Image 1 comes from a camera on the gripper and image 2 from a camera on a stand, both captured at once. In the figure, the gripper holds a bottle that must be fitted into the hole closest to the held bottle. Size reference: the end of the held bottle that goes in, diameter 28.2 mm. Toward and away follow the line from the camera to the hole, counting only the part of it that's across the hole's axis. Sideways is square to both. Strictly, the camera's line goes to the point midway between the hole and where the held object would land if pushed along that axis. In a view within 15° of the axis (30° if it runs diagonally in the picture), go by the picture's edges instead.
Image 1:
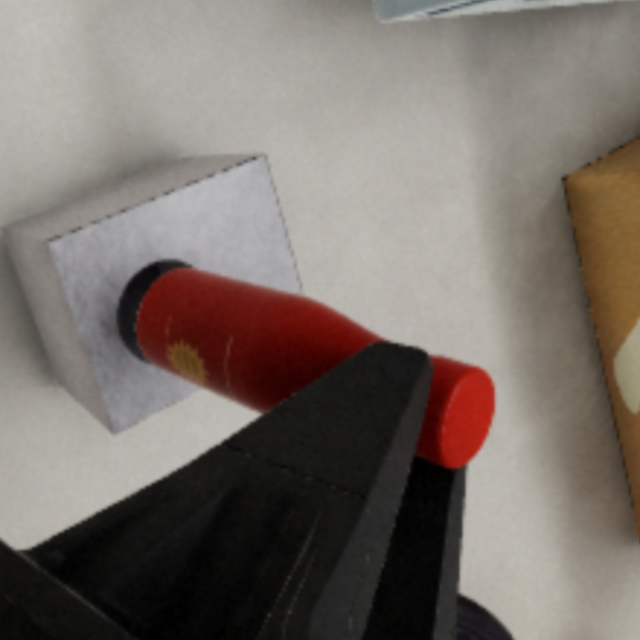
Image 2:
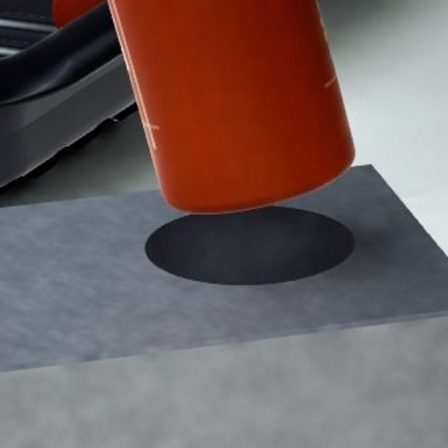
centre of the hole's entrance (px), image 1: (167, 312)
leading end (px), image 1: (174, 317)
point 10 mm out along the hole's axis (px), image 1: (183, 319)
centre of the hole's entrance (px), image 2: (249, 244)
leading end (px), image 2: (263, 185)
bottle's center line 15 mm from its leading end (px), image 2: (237, 87)
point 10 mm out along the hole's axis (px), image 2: (247, 179)
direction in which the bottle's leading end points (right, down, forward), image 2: [0.27, 0.92, 0.28]
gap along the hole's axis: 9.2 mm
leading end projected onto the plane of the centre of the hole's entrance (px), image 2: (265, 245)
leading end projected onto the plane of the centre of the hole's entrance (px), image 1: (159, 311)
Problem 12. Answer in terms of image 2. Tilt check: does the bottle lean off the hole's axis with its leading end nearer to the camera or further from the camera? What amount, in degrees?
5° nearer
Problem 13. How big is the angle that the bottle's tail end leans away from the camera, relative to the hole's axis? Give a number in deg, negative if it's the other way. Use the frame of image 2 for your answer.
+5
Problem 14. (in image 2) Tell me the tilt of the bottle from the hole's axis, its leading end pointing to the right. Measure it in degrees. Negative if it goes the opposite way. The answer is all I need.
+13
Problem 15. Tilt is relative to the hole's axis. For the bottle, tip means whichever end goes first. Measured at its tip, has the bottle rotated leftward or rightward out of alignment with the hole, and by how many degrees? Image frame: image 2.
Rightward, 13°
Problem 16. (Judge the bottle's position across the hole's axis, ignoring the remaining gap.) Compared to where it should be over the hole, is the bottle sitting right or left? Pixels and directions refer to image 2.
right
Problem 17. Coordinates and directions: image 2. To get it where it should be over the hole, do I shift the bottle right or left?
left
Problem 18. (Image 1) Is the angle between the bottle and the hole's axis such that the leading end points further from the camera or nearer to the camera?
nearer
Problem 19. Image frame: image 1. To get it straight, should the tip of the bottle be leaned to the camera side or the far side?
Lean it 14° to the far side.
